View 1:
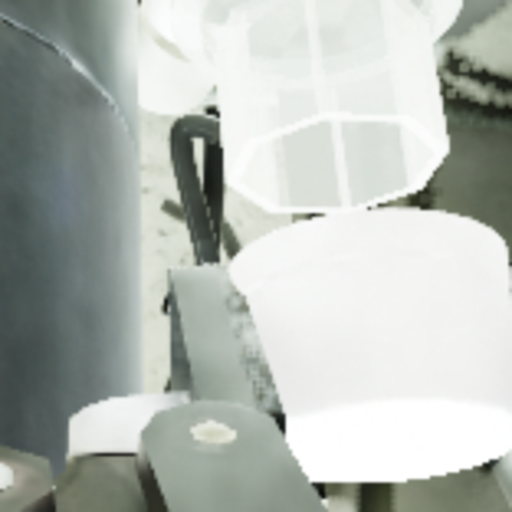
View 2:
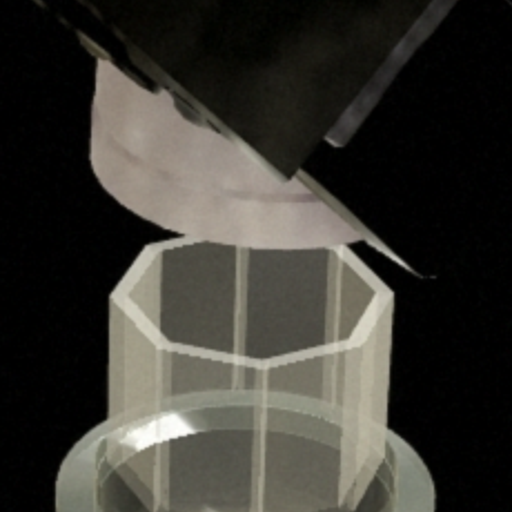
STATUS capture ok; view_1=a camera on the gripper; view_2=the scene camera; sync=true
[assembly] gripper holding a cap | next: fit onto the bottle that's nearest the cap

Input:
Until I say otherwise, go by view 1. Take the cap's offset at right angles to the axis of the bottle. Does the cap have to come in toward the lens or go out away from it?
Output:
in
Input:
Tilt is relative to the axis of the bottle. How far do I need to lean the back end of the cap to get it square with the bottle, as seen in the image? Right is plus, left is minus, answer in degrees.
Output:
2°
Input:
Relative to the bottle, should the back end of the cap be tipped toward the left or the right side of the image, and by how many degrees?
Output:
Toward the right side, 2 degrees
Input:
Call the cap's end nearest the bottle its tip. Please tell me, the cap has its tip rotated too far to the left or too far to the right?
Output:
Too far to the right.
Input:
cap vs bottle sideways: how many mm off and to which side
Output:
2 mm, right
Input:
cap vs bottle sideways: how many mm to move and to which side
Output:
2 mm, left
